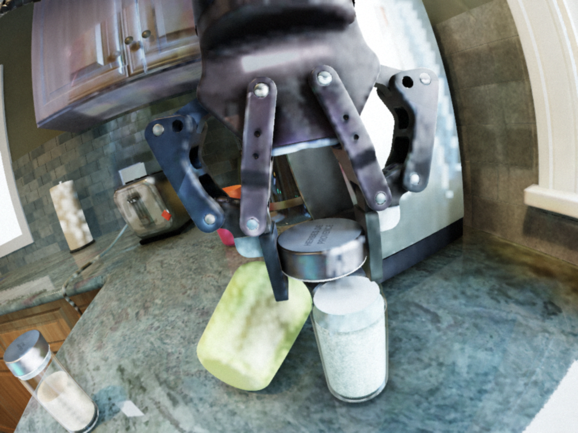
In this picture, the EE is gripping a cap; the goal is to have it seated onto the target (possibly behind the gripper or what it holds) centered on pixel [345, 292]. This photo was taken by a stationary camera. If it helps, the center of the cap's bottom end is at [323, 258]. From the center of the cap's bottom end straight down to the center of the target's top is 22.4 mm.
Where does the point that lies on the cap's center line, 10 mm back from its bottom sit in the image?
[320, 241]

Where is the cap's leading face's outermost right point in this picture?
[366, 252]

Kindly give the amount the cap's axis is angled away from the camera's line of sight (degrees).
63°

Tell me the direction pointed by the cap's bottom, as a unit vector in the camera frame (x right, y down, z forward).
[0.18, 0.94, 0.29]

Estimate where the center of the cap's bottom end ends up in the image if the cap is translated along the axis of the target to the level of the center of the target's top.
[330, 293]

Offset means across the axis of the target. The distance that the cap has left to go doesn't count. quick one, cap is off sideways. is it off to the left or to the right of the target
to the left

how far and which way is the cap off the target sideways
9 mm left

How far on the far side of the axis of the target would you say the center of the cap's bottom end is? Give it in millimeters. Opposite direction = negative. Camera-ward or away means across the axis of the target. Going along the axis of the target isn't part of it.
1

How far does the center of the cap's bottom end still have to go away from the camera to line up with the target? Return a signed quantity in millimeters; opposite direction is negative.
-1

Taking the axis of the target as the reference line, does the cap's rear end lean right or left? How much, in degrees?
right, 3°

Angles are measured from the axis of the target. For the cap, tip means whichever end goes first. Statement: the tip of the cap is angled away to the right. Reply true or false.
false
